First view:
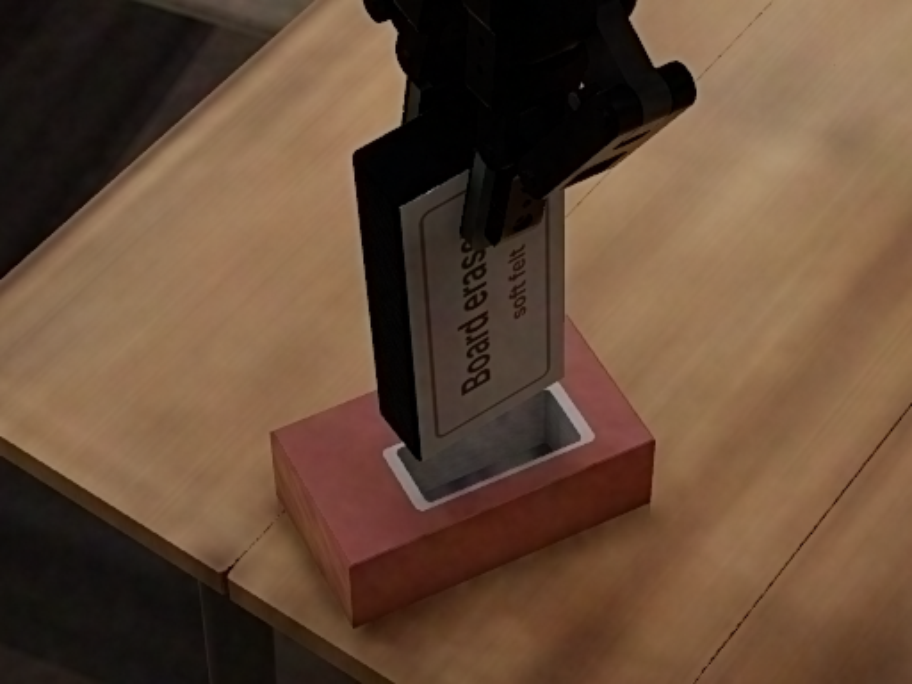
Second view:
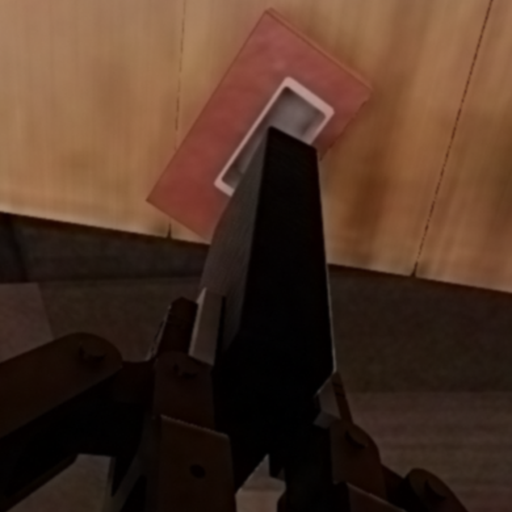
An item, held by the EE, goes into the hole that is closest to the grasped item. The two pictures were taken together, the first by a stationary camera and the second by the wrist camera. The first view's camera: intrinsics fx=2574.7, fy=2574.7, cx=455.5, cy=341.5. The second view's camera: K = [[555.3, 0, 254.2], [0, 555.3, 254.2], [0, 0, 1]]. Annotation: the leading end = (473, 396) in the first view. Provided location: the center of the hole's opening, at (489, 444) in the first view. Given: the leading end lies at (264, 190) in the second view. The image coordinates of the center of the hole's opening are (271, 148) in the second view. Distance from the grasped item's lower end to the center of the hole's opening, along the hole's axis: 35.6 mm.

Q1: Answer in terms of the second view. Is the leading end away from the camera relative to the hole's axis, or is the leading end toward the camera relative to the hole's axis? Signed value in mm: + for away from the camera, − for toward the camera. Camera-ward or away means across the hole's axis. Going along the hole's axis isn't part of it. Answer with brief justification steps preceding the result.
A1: The second view: leading end at (264, 190), hole at (271, 148)
The first view: leading end at (473, 396), hole at (489, 444)
Let g be the gap along the axis, d the offset away from the second view's camera, and s the offset to the right in the second view
s ≈ 1.4 mm
In the second view it looks 18.3 mm out along the axis: 0.27 g + 0.96 d - 0.01 s = 18.3
In the first view it looks 15.5 mm out along the axis: 0.61 g - 0.59 d - 0.53 s = 15.5
Solving: g = 35.4 mm, d = 9.1 mm
Answer: 9.1

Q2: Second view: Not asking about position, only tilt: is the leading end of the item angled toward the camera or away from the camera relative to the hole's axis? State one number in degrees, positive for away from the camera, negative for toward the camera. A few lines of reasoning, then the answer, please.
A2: Leading end at (264, 190)
50 mm back along its center line: (257, 247)
If it were straight, that would be at (253, 235)
The difference has a component of 11.5 px away from the camera
At about 2.48 px/mm, that's 11.5 / 2.48 = 4.6 mm
Its back end leans asin(4.6 / 50) = 5° that way, so its leading end points toward the camera
Answer: -5

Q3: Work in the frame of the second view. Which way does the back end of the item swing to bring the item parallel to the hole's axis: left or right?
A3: Left

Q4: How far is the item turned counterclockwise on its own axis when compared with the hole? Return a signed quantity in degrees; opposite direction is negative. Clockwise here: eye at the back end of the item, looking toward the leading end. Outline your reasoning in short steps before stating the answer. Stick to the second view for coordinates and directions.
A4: Across its leading end, its midline runs from (240, 178) to (287, 201)
Matched to the hole, that would run from (242, 176) to (285, 204)
So it's rolled about 7° counterclockwise
Answer: 7
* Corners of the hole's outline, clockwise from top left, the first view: (394, 450), (548, 387), (583, 439), (427, 503)
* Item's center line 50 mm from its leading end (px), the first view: (468, 306)
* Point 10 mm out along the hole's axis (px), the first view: (489, 426)
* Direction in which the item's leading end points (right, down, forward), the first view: [0.03, 0.56, 0.83]
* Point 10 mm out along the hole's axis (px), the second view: (270, 154)
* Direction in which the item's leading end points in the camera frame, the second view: [0.07, -0.52, 0.85]
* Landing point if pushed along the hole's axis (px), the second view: (270, 166)
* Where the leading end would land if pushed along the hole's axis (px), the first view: (473, 463)

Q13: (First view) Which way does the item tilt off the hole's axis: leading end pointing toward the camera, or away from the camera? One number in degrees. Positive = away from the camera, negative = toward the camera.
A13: 6
